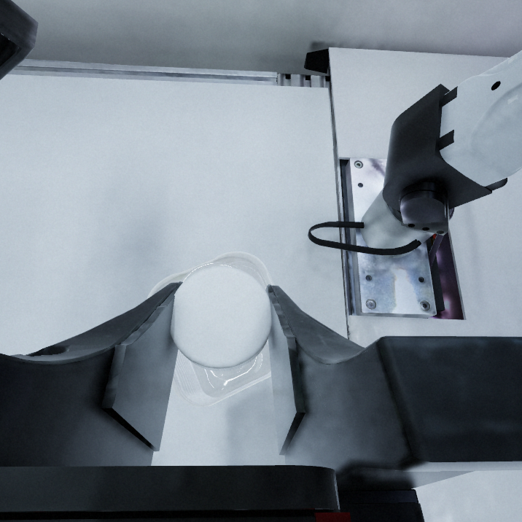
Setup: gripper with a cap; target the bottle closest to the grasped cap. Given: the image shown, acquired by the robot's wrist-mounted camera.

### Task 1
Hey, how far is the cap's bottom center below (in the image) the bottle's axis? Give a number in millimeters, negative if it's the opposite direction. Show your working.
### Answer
Bottom at (222, 321), bottle at (215, 299)
Gap along the axis ≈ 6.8 mm
Pushed straight on, it lands at (223, 324)
Its miss has a component of 24.5 px toward the bottom of the picture
Scale that way ≈ 2.31 px/mm
Offset = 24.5 / 2.31 = 10.6 mm
Final answer: 10.6

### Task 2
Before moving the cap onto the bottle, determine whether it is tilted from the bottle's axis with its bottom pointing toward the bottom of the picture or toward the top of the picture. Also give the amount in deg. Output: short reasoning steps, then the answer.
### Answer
Bottom at (222, 321)
10 mm back along its center line: (220, 315)
If it were straight, that would be at (221, 316)
The difference has a component of 0.6 px toward the top of the picture
At about 2.63 px/mm, that's 0.6 / 2.63 = 0.2 mm
Its rear end leans asin(0.2 / 10) = 1° that way, so its bottom points toward the bottom of the picture
Final answer: 1° down
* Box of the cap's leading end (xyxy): [173, 275, 270, 371]
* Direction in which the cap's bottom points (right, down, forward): [-0.04, 0.34, 0.94]
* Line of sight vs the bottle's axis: 15°
